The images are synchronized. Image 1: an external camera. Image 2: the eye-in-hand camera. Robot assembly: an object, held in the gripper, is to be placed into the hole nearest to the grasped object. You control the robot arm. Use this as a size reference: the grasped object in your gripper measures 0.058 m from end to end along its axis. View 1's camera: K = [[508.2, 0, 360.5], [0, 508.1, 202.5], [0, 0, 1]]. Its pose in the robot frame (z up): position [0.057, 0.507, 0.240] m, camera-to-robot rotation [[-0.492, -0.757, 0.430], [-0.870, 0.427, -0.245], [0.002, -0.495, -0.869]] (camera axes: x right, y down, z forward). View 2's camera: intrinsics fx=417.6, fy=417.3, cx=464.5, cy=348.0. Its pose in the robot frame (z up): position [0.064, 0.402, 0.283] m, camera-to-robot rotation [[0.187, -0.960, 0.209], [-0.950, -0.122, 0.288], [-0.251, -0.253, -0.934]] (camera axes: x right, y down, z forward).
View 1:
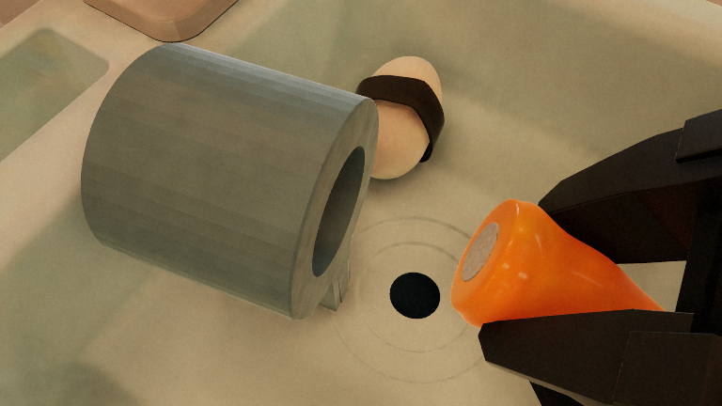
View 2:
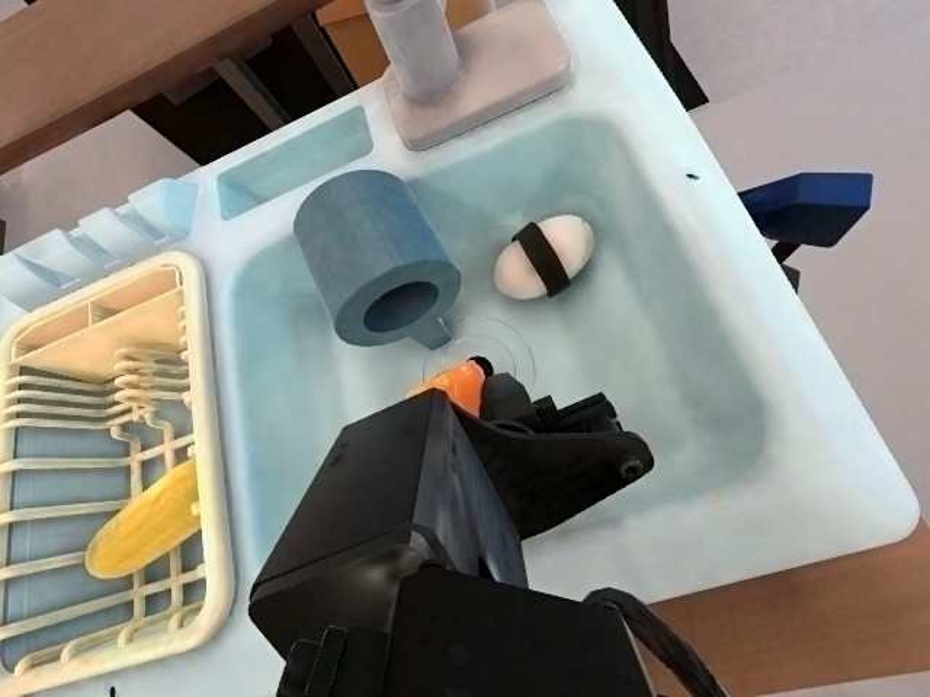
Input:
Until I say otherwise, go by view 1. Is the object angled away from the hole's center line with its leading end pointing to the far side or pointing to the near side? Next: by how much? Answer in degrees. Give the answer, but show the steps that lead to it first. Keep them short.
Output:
If it were straight, the object would be seen about 94° from end-on
It's seen about 106° from end-on
Its rear end leans 106 - 94 = 12° to the far side, so its leading end points to the near side
So: Near side, 12°
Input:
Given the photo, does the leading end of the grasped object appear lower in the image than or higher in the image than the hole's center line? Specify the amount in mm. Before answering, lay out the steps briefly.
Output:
Leading end at (478, 250), hole at (340, 211)
Gap along the axis ≈ 35.4 mm
Pushed straight in, it lands at (341, 204)
Its miss has a component of 6.8 px toward the top of the picture
Scale that way ≈ 3.96 px/mm
Offset = 6.8 / 3.96 = 1.7 mm
So: Higher, 1.7 mm
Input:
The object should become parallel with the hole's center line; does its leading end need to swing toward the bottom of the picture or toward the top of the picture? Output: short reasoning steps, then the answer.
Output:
Leading end at (478, 250)
20 mm back along its center line: (550, 290)
If it were straight, that would be at (562, 278)
The difference has a component of 14.4 px toward the bottom of the picture
At about 4.22 px/mm, that's 14.4 / 4.22 = 3.4 mm
Its rear end leans asin(3.4 / 20) = 10° that way, so its leading end points toward the top of the picture
So: Down
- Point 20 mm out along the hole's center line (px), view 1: (415, 236)
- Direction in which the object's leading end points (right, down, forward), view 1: [-0.88, -0.48, -0.04]
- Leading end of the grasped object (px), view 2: (438, 375)
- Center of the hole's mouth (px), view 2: (402, 308)
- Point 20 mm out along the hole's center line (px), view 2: (421, 346)
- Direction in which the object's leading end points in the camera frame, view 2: [-0.47, -0.88, 0.07]
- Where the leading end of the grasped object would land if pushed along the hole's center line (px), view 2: (402, 305)
